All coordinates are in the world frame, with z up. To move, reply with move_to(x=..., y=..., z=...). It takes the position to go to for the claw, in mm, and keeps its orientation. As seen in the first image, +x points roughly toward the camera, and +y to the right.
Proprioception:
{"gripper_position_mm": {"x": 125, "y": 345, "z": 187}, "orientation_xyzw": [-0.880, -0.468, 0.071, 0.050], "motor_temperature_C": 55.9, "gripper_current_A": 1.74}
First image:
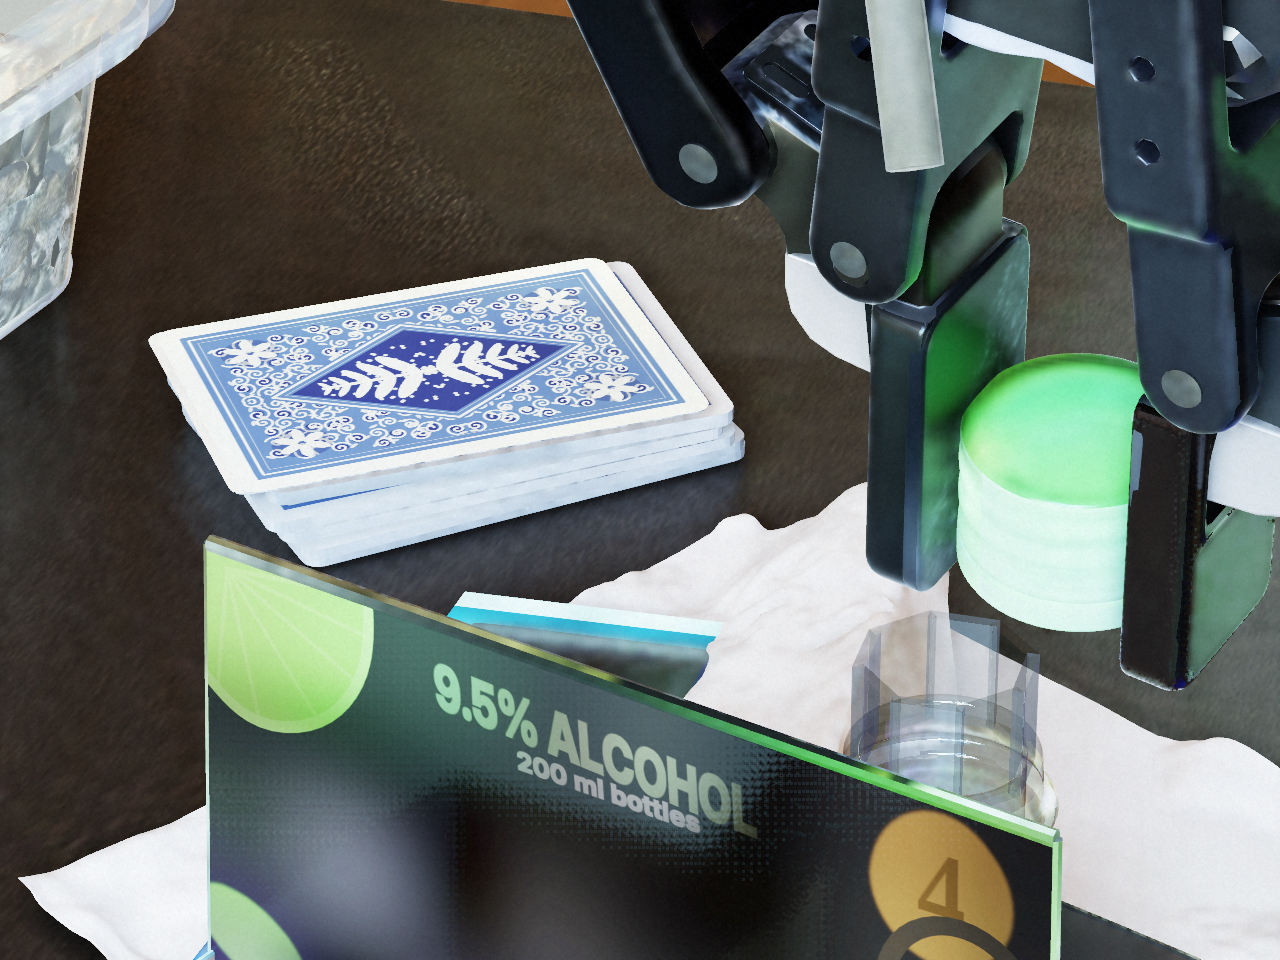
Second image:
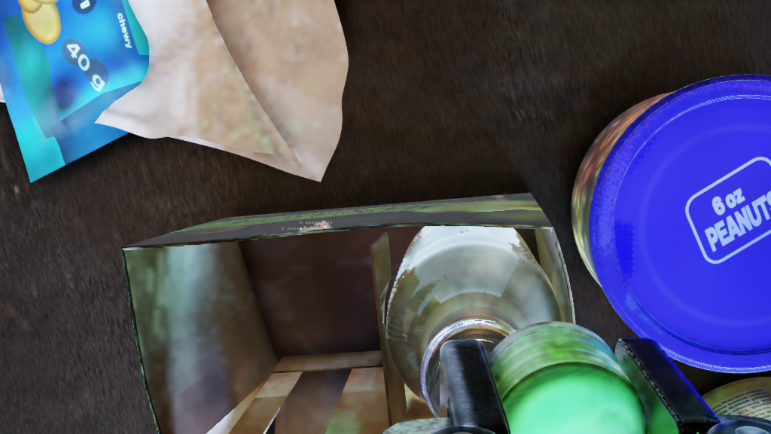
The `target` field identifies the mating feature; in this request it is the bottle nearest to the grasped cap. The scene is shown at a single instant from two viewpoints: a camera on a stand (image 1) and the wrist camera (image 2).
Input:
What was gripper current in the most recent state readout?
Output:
1.74 A

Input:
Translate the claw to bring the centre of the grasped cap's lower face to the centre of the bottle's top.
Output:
move_to(x=124, y=331, z=173)

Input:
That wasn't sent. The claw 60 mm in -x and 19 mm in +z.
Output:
move_to(x=65, y=345, z=206)
